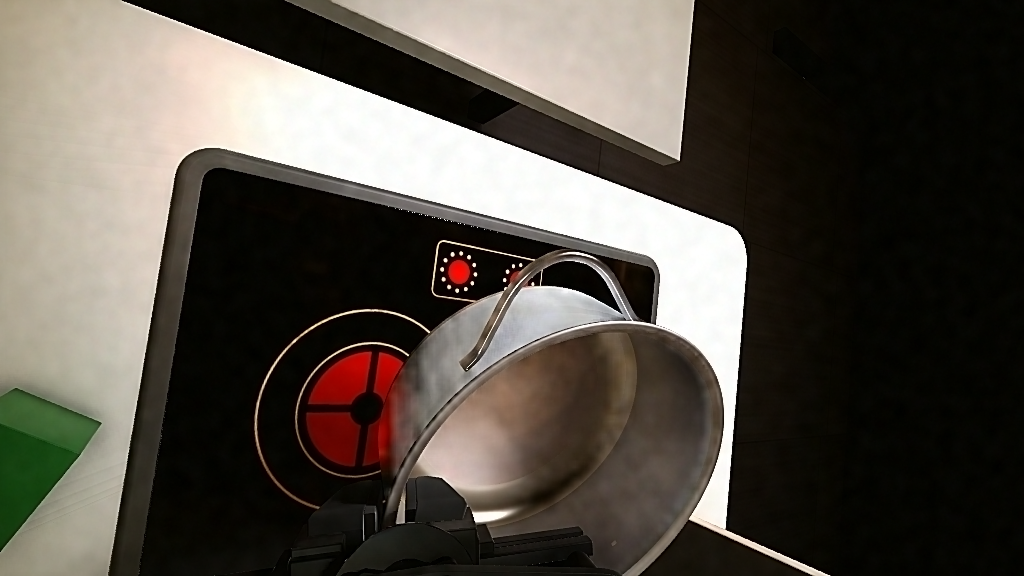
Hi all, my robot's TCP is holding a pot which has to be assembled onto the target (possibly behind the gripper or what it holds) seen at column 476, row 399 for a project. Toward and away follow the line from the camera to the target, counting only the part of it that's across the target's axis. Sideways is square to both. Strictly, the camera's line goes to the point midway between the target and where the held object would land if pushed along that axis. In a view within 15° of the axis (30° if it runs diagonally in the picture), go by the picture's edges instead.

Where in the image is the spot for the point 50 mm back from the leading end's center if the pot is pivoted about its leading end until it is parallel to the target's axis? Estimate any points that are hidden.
(597, 435)
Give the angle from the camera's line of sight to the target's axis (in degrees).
32 degrees
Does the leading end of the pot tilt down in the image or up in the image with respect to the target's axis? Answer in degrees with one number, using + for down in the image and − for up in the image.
-22
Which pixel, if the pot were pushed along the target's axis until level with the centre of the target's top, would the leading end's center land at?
(454, 382)
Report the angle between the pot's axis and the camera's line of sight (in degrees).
42 degrees
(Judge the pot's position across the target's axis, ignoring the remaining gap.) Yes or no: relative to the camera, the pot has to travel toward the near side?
No
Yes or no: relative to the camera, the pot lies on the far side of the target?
No
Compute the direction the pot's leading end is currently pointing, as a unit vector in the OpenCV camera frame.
[-0.38, -0.35, 0.86]
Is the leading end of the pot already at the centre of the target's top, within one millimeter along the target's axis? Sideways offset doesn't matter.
No
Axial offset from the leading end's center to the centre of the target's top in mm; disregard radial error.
53 mm
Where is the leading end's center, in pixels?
(512, 403)
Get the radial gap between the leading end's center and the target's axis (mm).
17 mm
